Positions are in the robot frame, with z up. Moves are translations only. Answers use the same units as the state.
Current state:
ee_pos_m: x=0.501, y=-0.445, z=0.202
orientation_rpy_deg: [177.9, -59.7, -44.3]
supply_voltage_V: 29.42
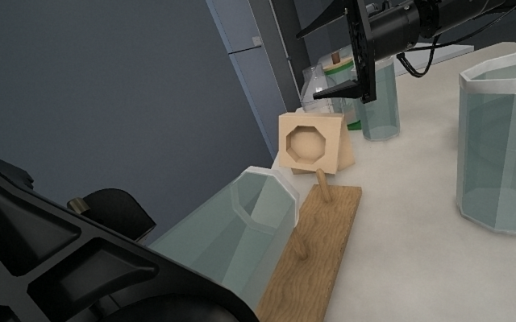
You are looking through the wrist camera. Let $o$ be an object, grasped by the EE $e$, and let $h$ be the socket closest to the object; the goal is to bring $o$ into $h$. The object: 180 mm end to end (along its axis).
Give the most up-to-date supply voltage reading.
29.42 V

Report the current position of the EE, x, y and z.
x=0.501, y=-0.445, z=0.202

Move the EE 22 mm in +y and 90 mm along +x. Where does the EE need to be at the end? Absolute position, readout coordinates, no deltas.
x=0.591, y=-0.423, z=0.202
